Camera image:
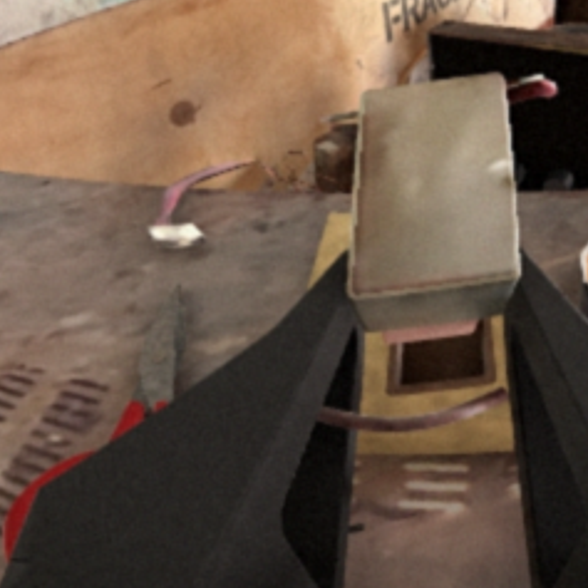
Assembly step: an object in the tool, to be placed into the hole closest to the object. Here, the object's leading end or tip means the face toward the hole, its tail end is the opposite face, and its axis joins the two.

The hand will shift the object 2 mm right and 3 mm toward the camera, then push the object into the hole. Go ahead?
No. That move goes the wrong way. Swing the object's tail end 34° away from the camera, pivoting on its leading end. Shift the object 2 mm right and 3 mm away from the camera. Then slide it straight in.
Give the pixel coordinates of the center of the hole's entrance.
[441, 330]
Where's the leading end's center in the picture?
[429, 268]
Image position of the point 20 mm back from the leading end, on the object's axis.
[427, 240]
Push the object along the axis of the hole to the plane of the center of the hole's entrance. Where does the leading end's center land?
[433, 338]
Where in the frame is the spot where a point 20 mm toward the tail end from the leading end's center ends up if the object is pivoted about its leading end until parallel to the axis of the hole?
[426, 199]
